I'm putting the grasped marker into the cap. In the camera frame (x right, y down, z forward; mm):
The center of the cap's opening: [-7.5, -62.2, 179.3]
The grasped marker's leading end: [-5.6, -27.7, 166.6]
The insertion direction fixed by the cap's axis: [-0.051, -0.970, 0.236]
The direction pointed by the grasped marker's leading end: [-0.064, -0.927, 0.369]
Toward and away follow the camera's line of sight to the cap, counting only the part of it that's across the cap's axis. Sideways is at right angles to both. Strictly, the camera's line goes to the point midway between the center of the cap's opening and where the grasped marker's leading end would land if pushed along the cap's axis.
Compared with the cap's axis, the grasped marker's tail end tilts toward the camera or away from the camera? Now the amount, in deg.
Toward, 8°
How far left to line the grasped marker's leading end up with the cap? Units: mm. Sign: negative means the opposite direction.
0.0
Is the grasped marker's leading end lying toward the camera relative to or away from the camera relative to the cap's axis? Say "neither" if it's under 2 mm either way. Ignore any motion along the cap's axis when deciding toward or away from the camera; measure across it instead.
Toward
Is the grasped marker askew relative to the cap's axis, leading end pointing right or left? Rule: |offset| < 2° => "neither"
neither
